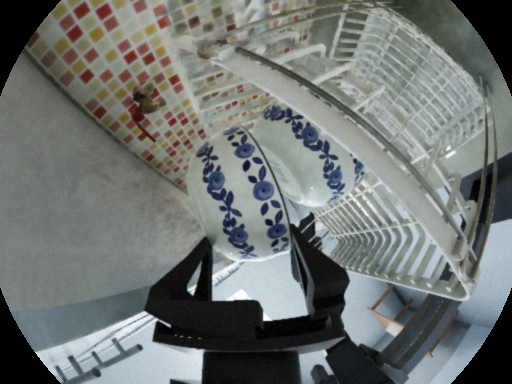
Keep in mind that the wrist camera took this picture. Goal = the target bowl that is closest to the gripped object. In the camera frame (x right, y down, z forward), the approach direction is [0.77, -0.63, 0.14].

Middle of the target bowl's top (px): (276, 174)
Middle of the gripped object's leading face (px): (258, 189)
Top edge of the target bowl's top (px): (252, 145)
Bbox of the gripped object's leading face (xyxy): [233, 123, 293, 252]
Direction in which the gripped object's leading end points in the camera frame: [0.91, -0.37, 0.18]
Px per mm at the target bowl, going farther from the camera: 0.2
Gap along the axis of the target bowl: 28.1 mm
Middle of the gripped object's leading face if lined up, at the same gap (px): (258, 189)
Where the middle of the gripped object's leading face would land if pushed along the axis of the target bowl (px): (277, 174)
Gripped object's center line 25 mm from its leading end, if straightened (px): (241, 204)
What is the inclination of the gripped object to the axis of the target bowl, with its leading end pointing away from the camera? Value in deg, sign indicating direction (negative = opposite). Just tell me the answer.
3
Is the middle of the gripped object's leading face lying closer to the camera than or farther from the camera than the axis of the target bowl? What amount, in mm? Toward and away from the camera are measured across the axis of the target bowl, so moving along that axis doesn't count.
Hard to tell from this view: somewhere between 16.0 mm closer and 2.0 mm farther. A closer look or another angle would help.
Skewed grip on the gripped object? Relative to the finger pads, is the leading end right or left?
Right
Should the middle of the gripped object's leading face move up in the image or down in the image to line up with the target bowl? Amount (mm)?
0.6 mm up
